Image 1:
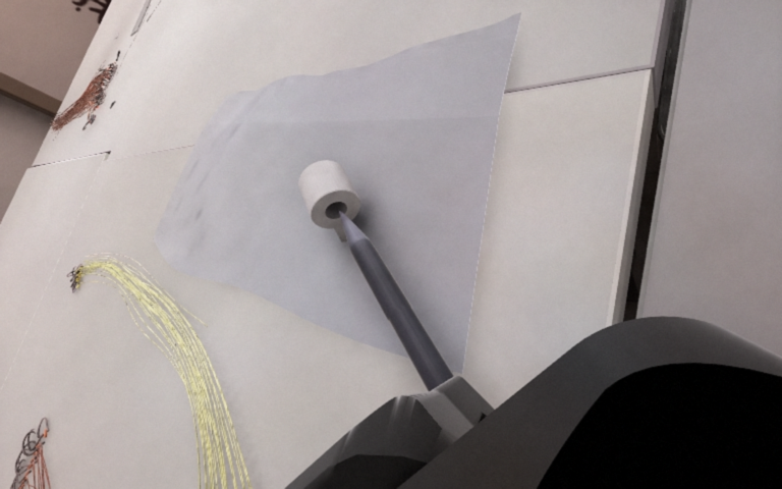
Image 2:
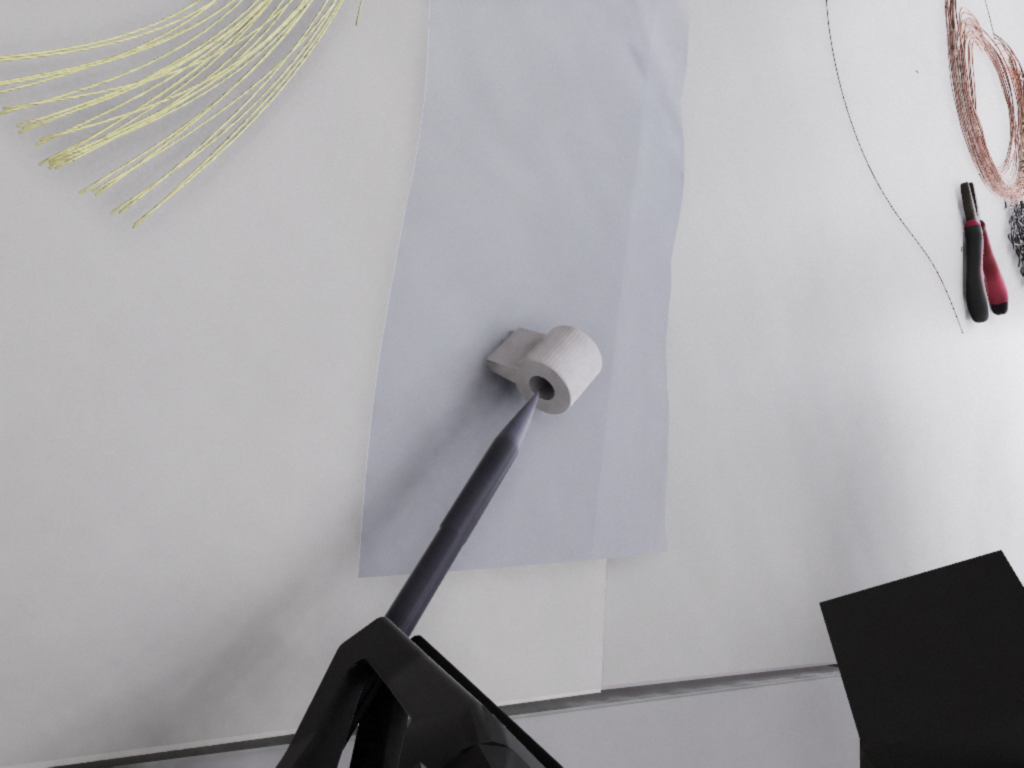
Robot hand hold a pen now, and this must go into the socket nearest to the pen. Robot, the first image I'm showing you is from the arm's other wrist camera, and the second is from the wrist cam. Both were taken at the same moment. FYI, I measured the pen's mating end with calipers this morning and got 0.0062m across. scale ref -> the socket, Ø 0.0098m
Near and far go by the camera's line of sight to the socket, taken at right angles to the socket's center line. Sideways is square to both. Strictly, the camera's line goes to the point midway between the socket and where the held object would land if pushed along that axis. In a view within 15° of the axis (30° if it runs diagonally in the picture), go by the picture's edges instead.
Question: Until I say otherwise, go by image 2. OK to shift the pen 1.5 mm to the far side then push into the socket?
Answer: No. That move goes the wrong way. Swing the pen's tail end 9 degrees left, pivoting on its leading end. Move the pen 1.5 mm to the near side. Then push it straight in.
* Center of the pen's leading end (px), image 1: [340, 211]
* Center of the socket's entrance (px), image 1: [336, 210]
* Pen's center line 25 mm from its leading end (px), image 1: [360, 246]
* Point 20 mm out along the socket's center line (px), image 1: [351, 243]
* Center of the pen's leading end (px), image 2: [538, 392]
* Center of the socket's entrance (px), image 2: [541, 388]
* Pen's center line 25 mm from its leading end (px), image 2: [506, 446]
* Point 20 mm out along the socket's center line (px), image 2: [508, 425]
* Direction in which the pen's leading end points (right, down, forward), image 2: [0.42, -0.66, 0.62]
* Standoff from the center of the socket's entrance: 0.9 mm
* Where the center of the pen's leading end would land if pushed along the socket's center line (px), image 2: [540, 390]
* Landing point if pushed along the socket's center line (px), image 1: [339, 210]

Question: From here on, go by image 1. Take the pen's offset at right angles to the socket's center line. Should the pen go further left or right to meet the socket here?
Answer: left

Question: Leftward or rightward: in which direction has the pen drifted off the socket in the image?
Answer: Rightward
